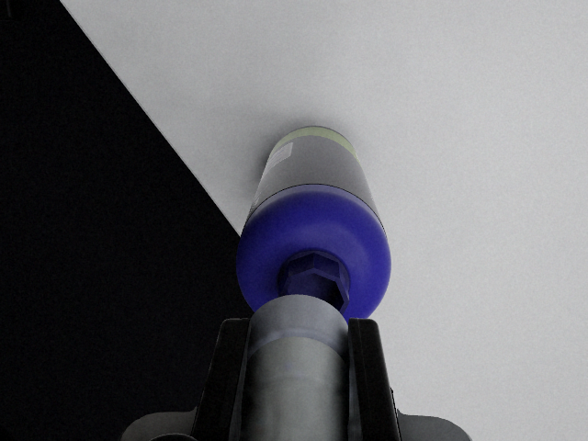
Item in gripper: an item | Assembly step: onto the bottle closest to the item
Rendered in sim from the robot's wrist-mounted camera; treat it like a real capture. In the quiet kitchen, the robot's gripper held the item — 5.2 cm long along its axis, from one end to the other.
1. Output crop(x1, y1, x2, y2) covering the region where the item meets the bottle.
crop(150, 131, 460, 441)
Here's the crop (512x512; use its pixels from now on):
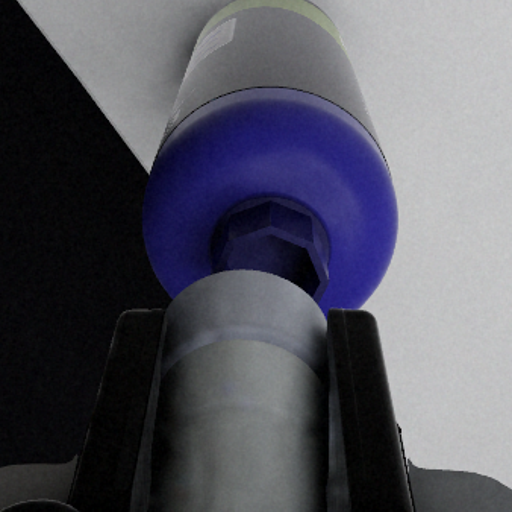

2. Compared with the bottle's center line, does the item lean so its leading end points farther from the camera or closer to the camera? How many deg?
5 deg closer

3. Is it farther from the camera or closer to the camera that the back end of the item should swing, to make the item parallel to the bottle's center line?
closer

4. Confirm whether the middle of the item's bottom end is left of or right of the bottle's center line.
left

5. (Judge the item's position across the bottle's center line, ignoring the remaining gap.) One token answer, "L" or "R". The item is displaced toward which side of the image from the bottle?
L

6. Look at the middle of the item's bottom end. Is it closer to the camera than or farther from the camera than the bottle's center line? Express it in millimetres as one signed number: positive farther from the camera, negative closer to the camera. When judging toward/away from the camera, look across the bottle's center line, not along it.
0

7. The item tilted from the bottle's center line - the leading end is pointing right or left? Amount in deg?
0 deg

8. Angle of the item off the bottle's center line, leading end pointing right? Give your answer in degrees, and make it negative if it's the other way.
0

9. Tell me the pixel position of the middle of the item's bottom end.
(244, 342)

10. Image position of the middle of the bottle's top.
(269, 280)

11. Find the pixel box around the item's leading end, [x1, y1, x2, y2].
[158, 267, 330, 410]

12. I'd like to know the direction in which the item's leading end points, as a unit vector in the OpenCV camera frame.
[0.03, -0.40, 0.92]

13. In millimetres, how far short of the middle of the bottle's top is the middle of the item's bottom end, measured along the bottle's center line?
21 mm

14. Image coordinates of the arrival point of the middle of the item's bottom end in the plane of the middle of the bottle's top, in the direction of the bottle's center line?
(247, 276)

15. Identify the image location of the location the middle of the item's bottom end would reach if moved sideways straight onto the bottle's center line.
(269, 345)

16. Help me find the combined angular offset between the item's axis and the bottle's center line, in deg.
5
